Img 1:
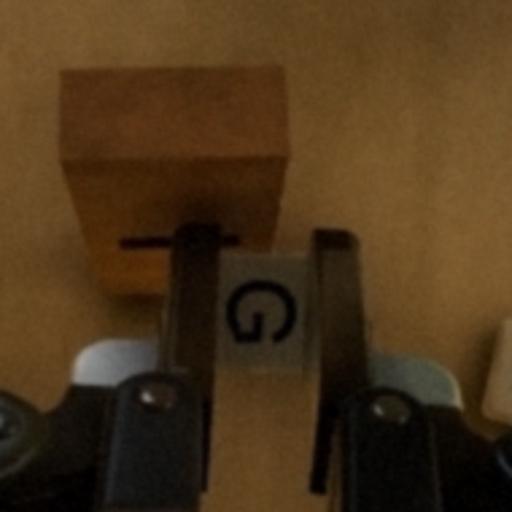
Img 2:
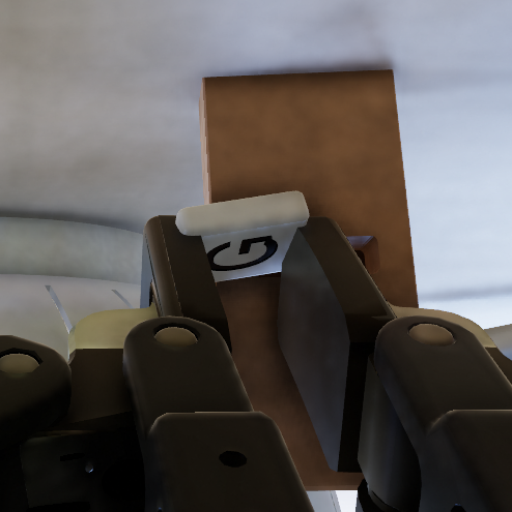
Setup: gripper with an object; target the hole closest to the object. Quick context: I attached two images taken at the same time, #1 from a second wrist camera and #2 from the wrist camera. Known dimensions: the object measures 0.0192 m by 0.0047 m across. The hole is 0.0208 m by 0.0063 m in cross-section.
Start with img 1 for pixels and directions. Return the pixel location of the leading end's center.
(264, 253)
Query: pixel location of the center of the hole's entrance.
(179, 242)
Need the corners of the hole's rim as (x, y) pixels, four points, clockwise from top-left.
(116, 238), (242, 235), (240, 246), (118, 249)
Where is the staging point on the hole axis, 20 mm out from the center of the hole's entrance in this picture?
(181, 360)
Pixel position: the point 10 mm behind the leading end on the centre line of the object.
(262, 314)
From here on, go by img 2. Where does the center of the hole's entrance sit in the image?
(314, 256)
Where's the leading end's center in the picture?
(229, 268)
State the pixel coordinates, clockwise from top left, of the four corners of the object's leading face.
(167, 264), (283, 246), (291, 272), (173, 291)
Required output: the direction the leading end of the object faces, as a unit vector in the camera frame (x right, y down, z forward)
[0.01, 0.52, 0.85]
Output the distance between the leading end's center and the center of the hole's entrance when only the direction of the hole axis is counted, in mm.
3.0
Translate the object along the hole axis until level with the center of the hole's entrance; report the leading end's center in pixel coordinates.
(227, 271)
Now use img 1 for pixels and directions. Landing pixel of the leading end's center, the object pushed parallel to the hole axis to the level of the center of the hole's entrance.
(263, 236)
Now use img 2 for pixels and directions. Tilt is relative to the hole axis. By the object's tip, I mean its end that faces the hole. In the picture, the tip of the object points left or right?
left
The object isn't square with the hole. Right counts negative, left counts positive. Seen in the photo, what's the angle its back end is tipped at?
-3°
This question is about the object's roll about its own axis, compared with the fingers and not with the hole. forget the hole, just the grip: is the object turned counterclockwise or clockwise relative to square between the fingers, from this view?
counterclockwise
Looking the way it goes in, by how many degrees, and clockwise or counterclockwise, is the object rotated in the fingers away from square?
It's rotated 9° counterclockwise away from square.
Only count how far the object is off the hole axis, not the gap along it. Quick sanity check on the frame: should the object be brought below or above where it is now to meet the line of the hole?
Above
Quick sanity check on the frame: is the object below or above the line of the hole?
Below
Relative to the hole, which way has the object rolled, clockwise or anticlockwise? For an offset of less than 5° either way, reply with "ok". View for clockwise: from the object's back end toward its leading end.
Anticlockwise
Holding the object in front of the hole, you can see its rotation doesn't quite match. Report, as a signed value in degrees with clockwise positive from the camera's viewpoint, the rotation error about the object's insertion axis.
-9 degrees
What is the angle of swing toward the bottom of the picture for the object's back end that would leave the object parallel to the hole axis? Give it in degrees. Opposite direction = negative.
+15
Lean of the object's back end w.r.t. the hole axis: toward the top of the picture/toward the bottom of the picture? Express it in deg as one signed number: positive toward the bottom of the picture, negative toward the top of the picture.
-15
